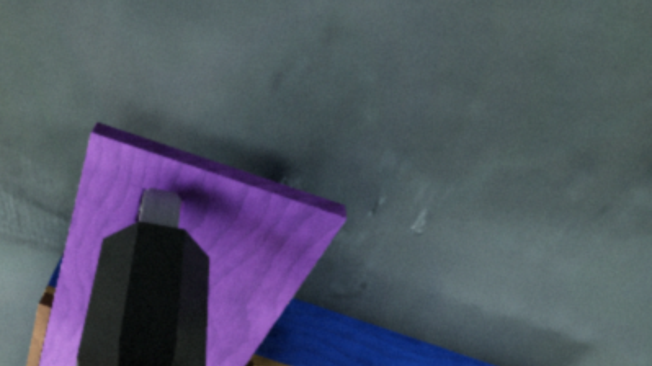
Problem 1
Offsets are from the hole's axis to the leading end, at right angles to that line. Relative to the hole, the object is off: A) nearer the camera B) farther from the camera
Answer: A

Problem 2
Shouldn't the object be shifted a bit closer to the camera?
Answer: No

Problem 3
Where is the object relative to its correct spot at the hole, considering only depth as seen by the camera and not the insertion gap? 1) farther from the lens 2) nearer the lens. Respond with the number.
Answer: 2

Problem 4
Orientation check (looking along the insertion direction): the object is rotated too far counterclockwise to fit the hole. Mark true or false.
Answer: True

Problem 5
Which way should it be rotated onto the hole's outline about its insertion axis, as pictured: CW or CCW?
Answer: CW

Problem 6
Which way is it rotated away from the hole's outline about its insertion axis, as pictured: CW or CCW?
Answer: CCW

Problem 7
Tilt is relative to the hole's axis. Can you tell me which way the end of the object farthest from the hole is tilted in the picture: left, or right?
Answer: Right

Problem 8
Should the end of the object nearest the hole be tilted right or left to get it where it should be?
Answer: right

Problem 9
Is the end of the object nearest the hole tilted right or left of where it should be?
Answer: left

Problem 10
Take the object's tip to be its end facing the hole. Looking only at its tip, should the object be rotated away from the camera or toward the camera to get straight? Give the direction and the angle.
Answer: Away from the camera, 6°

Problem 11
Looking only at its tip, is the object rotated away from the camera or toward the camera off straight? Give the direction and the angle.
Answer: Toward the camera, 6°
